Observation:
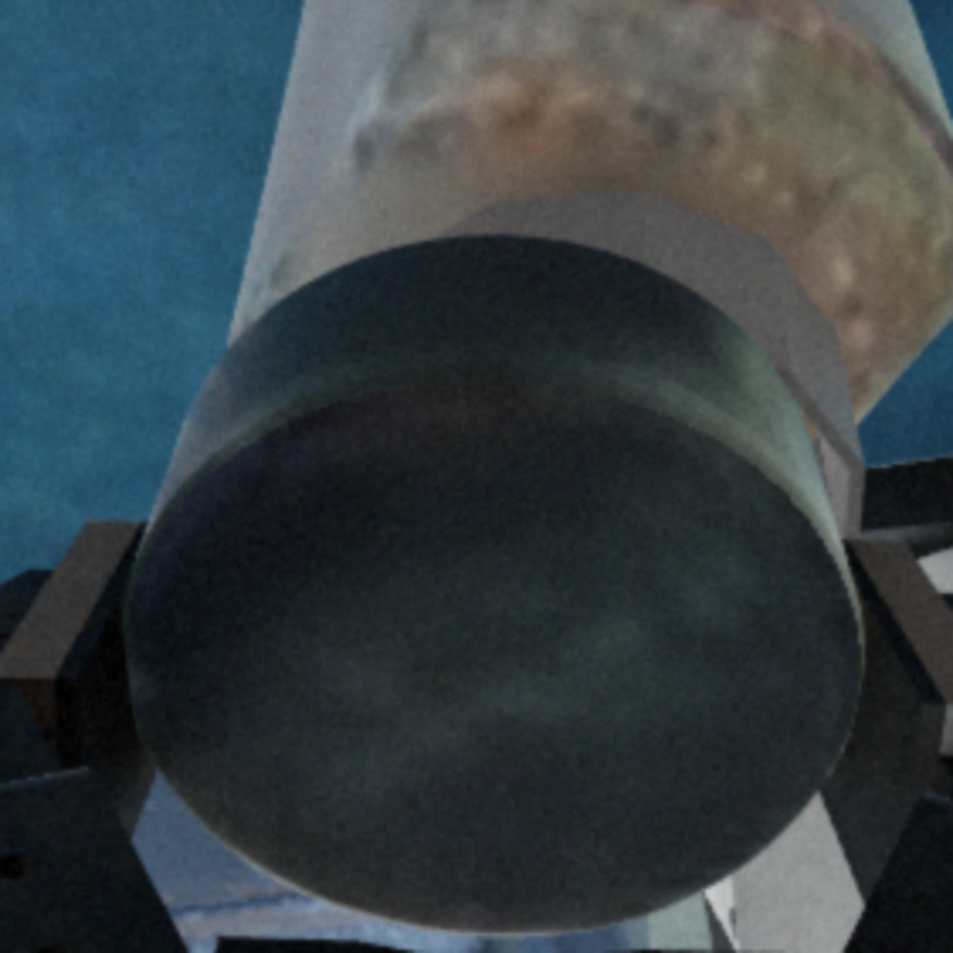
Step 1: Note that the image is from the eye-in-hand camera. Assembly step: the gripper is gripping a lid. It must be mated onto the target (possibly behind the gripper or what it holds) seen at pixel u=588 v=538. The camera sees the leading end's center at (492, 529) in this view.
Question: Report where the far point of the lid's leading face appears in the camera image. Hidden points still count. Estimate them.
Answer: (499, 764)

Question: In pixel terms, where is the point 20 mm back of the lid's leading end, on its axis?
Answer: (491, 666)

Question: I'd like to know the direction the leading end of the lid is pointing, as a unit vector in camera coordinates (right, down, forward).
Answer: [0.04, -0.60, 0.80]

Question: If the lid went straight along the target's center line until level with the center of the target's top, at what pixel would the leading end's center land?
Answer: (493, 480)

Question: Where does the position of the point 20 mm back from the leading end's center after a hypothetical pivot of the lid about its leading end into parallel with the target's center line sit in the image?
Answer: (488, 692)

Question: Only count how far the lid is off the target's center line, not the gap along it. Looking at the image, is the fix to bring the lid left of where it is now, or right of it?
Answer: The fix is to bring it right.

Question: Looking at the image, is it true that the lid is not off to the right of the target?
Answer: Yes

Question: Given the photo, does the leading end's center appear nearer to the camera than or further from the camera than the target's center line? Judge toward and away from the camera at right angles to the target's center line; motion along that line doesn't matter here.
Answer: Nearer

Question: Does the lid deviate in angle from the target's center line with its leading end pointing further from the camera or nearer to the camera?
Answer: Further

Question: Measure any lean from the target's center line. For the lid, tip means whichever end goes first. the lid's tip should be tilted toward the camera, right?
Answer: yes

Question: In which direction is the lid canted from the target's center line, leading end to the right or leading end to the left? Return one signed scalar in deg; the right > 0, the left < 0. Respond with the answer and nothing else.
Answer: -1
